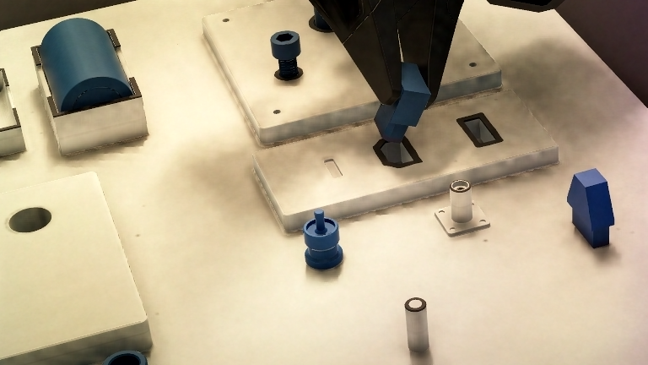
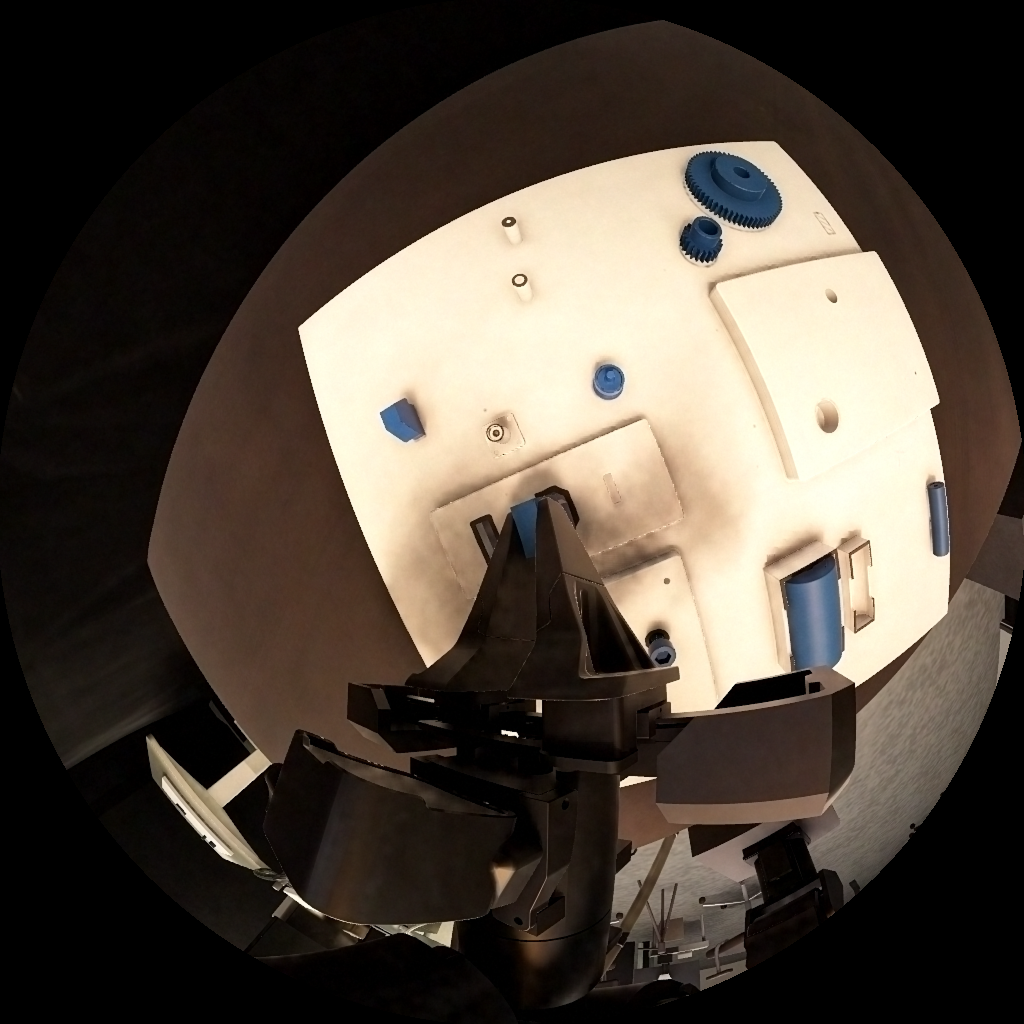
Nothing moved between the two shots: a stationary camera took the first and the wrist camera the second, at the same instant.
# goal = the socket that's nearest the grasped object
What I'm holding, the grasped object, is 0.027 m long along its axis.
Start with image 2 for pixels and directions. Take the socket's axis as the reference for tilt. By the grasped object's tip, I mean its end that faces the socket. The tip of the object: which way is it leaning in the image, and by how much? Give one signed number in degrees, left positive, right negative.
-25°

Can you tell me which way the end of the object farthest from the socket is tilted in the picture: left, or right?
Left

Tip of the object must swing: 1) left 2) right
1

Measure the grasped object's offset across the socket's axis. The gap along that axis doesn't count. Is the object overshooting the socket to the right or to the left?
right

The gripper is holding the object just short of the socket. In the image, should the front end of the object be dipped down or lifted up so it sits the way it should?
down

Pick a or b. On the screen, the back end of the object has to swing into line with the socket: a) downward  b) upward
b

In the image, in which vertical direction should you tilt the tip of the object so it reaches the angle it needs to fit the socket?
Down

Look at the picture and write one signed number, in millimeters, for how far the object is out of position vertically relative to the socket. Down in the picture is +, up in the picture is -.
+1.8 mm

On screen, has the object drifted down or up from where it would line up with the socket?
Down

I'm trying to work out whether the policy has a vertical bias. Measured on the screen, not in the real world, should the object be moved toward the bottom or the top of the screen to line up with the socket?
Top
